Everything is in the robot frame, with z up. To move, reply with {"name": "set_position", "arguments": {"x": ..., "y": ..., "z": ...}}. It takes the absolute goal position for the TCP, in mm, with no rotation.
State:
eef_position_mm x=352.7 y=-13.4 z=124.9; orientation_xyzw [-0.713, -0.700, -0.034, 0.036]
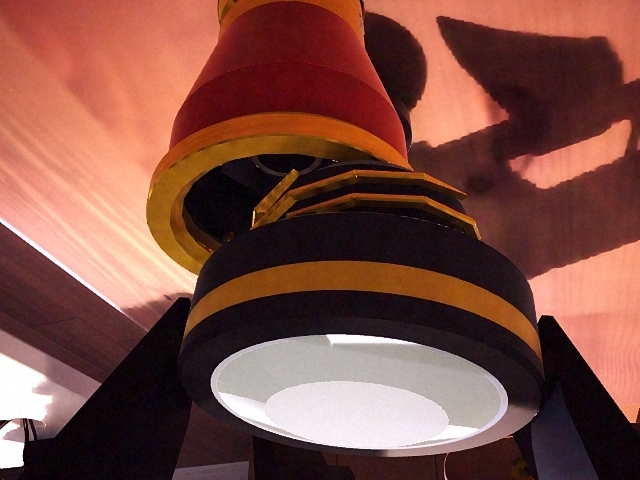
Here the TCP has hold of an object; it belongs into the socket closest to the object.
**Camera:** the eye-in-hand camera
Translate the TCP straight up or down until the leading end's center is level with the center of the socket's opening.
{"name": "set_position", "arguments": {"x": 352.7, "y": -13.4, "z": 120.5}}

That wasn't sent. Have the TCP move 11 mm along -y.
{"name": "set_position", "arguments": {"x": 352.7, "y": -24.4, "z": 124.9}}
